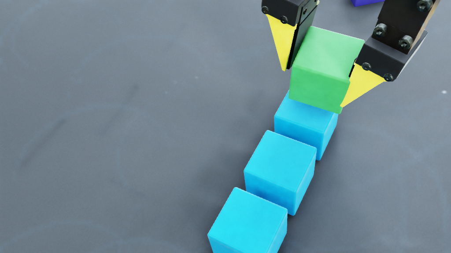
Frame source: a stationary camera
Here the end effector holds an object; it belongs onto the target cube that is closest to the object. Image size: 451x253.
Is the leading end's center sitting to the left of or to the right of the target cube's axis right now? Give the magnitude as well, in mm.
Right, 6.4 mm

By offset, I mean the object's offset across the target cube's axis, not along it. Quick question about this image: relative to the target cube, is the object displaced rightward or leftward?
It's displaced rightward.

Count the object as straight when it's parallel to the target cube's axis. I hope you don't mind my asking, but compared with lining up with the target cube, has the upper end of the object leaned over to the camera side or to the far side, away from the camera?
Camera side

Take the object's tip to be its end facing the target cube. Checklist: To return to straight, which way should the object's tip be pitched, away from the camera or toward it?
The tip should be pitched 4° toward the camera.

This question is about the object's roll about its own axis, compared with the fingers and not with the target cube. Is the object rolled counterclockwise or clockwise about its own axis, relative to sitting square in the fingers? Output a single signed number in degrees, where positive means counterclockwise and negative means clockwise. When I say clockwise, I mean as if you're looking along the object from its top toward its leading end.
+12

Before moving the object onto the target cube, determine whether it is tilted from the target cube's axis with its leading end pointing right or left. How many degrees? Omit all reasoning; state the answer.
Left, 4°

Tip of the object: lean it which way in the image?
Right

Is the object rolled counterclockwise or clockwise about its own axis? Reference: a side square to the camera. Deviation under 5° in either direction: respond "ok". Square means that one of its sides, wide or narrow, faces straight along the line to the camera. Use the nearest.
Clockwise

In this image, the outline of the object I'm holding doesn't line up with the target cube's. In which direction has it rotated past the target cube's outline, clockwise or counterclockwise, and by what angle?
Counterclockwise, 4°.

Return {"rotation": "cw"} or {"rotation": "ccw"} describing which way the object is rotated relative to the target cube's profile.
{"rotation": "ccw"}

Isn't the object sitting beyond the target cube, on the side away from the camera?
Yes

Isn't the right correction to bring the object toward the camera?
Yes
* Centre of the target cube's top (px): [308, 105]
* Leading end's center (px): [321, 86]
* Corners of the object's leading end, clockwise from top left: [304, 60], [354, 74], [339, 115], [287, 99]
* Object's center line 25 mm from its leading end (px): [327, 58]
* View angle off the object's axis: 37°
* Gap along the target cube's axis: 8.1 mm
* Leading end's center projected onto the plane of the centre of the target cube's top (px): [320, 95]
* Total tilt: 5°
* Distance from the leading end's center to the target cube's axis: 10.3 mm
